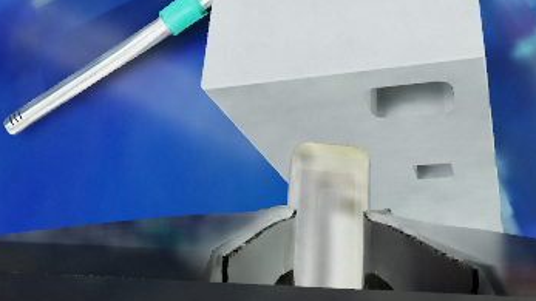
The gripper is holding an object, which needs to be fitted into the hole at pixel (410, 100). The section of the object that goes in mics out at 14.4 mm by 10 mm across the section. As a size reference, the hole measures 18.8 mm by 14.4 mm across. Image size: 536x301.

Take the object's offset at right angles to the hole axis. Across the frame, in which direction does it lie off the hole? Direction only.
left
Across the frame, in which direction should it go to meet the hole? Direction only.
right
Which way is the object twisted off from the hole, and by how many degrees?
Clockwise, 26°
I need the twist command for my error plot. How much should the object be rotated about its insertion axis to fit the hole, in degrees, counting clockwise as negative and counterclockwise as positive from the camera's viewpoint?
26°
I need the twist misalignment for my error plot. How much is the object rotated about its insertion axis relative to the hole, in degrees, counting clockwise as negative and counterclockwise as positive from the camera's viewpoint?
-26°
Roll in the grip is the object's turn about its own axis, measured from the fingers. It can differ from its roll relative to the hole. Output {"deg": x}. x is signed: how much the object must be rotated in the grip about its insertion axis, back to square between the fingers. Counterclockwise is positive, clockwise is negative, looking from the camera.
{"deg": 9}
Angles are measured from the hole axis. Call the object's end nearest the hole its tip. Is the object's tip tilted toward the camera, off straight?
Yes.
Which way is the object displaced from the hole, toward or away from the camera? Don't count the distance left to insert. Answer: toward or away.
toward
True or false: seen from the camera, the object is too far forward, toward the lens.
True
